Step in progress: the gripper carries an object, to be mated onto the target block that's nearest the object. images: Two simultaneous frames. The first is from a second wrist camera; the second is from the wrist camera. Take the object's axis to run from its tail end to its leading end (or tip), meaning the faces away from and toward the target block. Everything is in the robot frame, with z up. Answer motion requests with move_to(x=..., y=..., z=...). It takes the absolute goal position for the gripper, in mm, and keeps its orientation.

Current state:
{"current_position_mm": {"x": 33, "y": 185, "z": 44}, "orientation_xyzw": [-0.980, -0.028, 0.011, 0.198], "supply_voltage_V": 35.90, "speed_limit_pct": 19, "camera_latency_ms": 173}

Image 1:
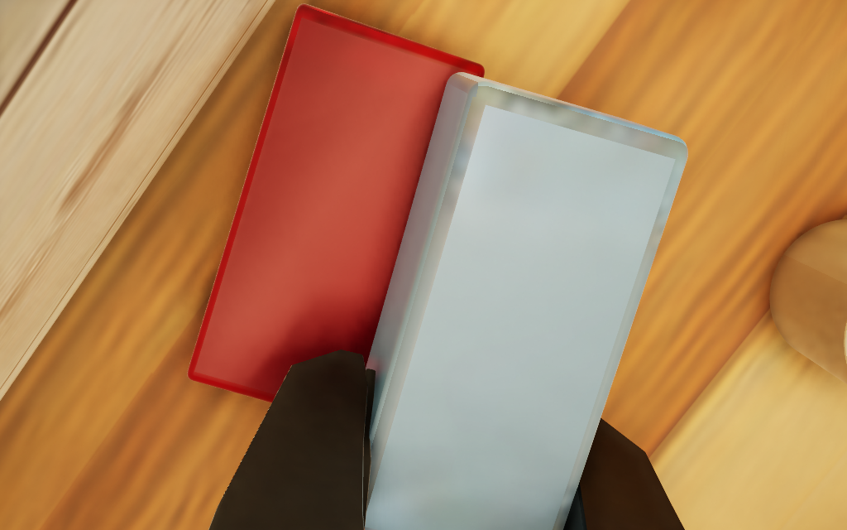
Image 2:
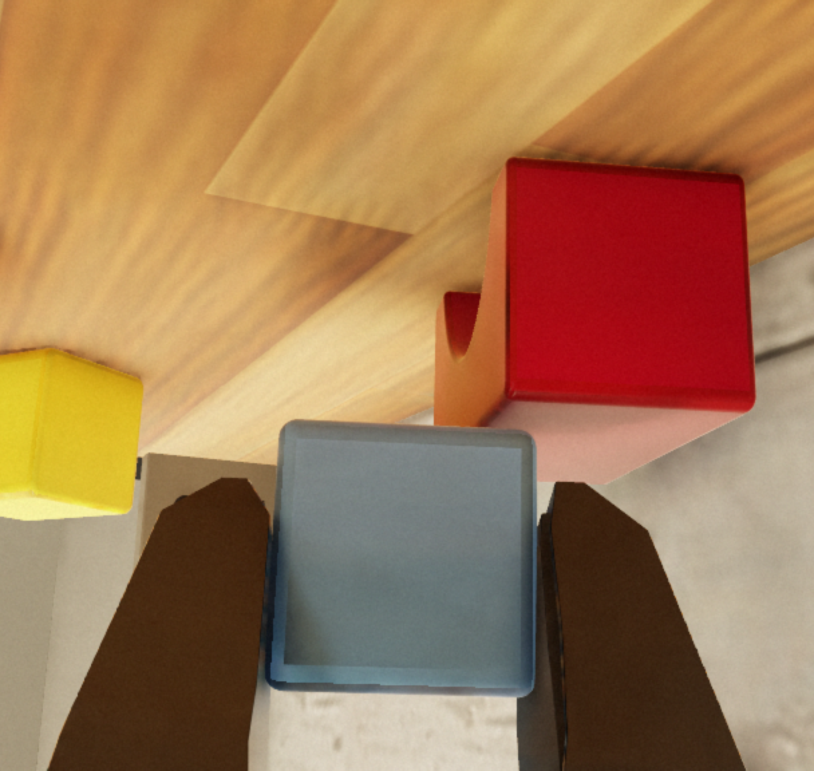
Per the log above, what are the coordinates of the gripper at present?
{"x": 33, "y": 185, "z": 44}
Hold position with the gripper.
move_to(x=33, y=185, z=44)
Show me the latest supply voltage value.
35.90 V
